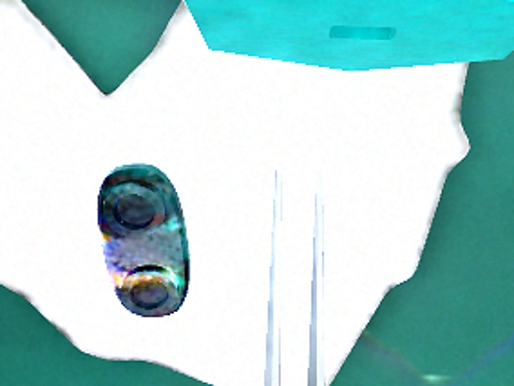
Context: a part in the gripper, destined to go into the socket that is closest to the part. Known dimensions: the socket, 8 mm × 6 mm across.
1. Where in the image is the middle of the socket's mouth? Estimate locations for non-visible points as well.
[362, 33]
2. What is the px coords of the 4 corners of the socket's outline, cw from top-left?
[329, 25], [398, 27], [392, 40], [328, 38]
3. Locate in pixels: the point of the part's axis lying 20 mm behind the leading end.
[295, 332]
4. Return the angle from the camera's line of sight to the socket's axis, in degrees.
76 deg
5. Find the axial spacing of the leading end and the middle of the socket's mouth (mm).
16.6 mm
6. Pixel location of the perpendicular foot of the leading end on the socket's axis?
[356, 171]
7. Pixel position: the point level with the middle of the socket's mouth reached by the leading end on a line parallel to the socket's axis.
[303, 32]
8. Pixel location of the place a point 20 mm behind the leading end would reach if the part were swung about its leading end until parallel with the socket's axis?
[293, 331]
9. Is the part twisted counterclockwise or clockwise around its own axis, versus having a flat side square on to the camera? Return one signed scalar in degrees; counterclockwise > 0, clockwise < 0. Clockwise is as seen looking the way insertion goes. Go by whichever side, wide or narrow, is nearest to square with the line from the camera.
-13
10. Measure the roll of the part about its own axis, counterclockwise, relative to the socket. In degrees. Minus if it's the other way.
-14
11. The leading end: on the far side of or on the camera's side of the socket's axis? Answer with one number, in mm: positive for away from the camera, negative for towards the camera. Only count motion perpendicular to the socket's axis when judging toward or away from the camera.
+0.4
